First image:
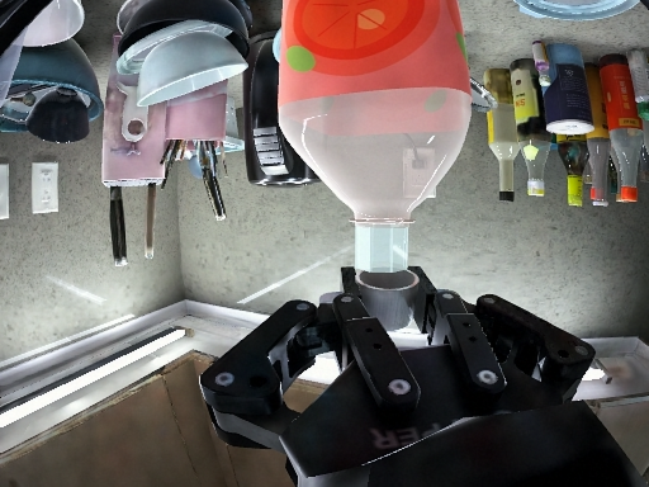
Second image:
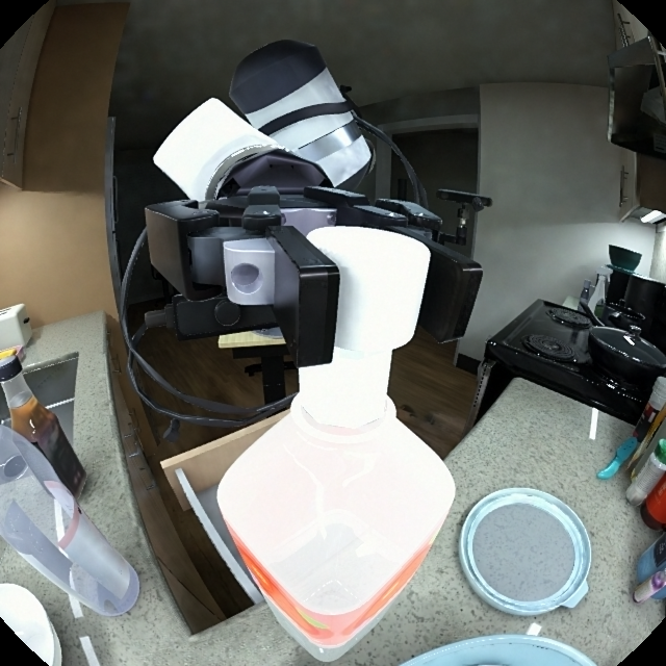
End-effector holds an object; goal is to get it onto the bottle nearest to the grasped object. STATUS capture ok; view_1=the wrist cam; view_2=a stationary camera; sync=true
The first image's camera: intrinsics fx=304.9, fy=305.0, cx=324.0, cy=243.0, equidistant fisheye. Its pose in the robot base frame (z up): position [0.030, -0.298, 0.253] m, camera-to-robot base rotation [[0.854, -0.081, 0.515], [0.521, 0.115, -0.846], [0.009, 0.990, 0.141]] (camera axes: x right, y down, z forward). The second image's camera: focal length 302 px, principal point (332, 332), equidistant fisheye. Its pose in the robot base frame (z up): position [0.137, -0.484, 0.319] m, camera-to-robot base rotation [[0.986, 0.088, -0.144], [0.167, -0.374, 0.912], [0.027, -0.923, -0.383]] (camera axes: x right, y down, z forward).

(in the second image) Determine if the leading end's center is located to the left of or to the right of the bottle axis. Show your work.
Leading end at (356, 321), bottle at (347, 340)
Gap along the axis ≈ 5.0 mm
Pushed straight on, it lands at (355, 337)
Its miss has a component of 8.4 px to the right
Scale that way ≈ 3.57 px/mm
Offset = 8.4 / 3.57 = 2.4 mm
Answer: Right
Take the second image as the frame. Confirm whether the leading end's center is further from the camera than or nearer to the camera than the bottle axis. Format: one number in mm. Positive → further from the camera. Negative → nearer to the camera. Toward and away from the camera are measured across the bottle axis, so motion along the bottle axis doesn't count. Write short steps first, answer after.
The second image: leading end at (356, 321), bottle at (347, 340)
The first image: leading end at (387, 276), bottle at (381, 266)
Let g be the gap along the axis, d the offset away from the second image's camera, and s the offset to the right in the second image
s ≈ 2.3 mm
In the second image it looks 5.5 mm out along the axis: 0.91 g + 0.41 d - 0.01 s = 5.5
In the first image it looks 3.3 mm across the axis (right is positive): 0.6 d + 0.8 s = 3.3
Solving: g = 5.0 mm, d = 2.4 mm
Answer: +2.4
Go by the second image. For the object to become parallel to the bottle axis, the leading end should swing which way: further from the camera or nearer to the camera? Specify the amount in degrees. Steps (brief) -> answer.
If it were straight, the object would be seen about 70° from end-on
It's seen about 62° from end-on
Its tail end leans 70 - 62 = 8° nearer to the camera, so its leading end points further from the camera
Answer: 8 degrees nearer
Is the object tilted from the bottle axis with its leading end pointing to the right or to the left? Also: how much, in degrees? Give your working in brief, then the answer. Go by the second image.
Leading end at (356, 321)
20 mm back along its center line: (365, 251)
If it were straight, that would be at (360, 248)
The difference has a component of 5.1 px to the right
At about 3.93 px/mm, that's 5.1 / 3.93 = 1.3 mm
Its tail end leans asin(1.3 / 20) = 4° that way, so its leading end points to the left
Answer: 4 degrees left
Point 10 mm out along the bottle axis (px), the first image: (380, 285)
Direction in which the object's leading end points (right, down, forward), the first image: [-0.01, -0.96, -0.29]
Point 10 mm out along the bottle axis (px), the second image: (349, 306)
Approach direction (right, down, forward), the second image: [-0.03, 0.92, 0.38]
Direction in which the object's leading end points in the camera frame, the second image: [-0.08, 0.86, 0.51]
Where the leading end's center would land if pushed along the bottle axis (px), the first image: (387, 266)
